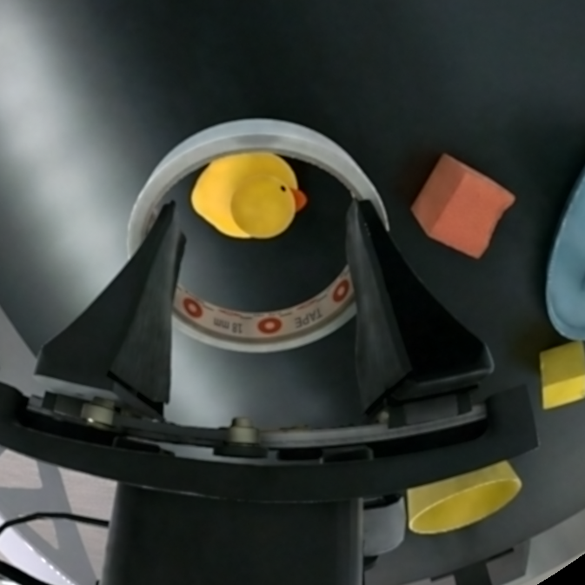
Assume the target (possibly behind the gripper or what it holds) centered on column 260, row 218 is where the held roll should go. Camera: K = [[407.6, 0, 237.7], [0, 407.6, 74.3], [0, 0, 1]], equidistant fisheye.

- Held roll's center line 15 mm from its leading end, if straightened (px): [255, 254]
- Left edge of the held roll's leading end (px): [138, 220]

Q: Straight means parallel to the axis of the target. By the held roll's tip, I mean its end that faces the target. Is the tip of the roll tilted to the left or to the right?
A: The tip is tilted to the left.

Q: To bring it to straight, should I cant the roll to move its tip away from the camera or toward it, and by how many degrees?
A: Tip away from the camera, 3°

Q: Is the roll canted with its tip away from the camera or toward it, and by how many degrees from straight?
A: Tip toward the camera, 3°
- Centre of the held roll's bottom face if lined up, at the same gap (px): [257, 236]
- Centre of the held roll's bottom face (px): [257, 235]
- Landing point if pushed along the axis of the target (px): [260, 216]
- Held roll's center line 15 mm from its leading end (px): [259, 256]
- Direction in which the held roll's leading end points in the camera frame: [0.02, -0.12, 0.99]
